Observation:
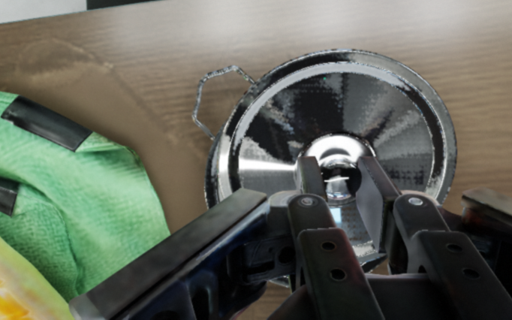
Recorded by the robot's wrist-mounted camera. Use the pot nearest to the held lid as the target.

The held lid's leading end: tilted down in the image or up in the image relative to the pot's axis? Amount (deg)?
20° up
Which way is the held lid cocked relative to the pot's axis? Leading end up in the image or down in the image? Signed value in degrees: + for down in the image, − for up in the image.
-20
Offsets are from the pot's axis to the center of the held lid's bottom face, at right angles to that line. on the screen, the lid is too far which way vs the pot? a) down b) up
b
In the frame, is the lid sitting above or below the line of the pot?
Above
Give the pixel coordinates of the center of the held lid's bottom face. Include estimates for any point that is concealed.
(335, 167)
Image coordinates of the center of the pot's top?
(306, 185)
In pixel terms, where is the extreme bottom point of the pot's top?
(306, 291)
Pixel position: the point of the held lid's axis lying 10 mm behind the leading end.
(338, 178)
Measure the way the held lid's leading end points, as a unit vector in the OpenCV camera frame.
[0.01, -0.36, 0.93]
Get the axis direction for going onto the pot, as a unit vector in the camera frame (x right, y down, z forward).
[0.11, -0.03, 0.99]
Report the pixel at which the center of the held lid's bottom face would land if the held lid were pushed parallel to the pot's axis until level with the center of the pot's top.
(332, 163)
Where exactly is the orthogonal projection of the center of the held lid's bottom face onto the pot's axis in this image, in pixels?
(306, 193)
